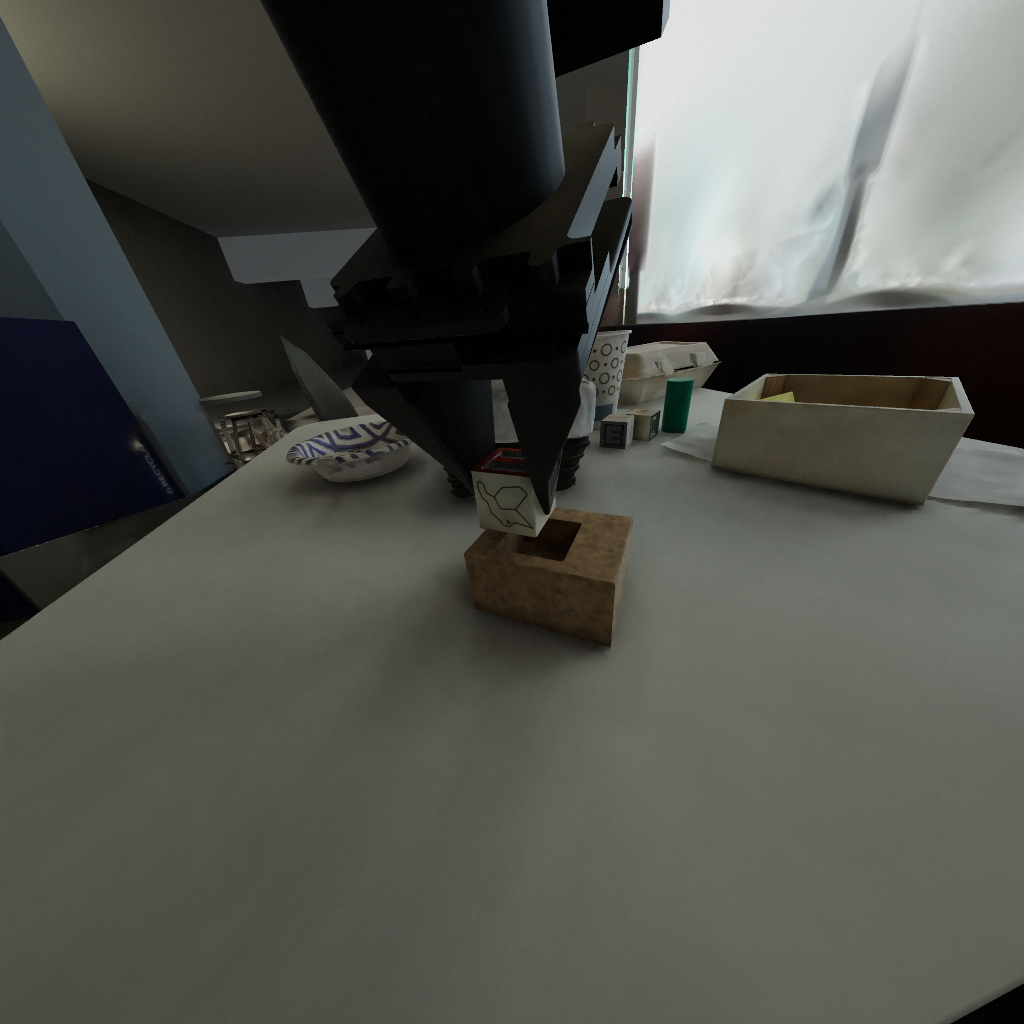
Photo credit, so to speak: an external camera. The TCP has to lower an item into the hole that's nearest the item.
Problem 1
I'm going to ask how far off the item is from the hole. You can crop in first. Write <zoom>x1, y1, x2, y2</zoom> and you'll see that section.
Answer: <zoom>420, 410, 670, 660</zoom>
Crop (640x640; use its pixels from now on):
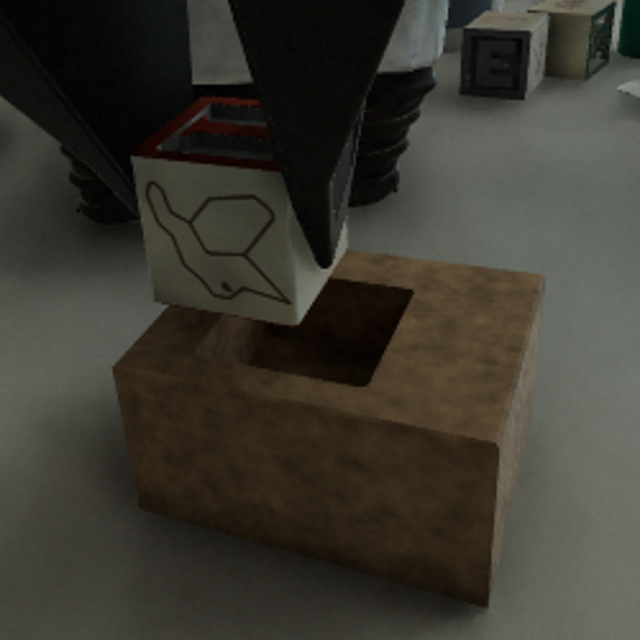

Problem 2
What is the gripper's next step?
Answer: Shift the item 10.0 mm right and 2.7 mm toward the camera. Then slide it straight in.

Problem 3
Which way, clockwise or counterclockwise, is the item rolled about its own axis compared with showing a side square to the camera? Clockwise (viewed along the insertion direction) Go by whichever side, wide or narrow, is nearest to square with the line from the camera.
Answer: Clockwise
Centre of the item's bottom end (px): (253, 273)
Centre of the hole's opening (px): (307, 320)
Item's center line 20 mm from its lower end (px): (244, 182)
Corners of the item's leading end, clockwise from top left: (217, 229), (348, 247), (297, 328), (151, 301)
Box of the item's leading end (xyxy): [151, 229, 348, 328]
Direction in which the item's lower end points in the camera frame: [0.09, 0.86, 0.51]

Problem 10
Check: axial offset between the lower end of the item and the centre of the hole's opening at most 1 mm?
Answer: No
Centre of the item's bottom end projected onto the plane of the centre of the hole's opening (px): (257, 317)
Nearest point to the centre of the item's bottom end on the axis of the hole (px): (304, 276)
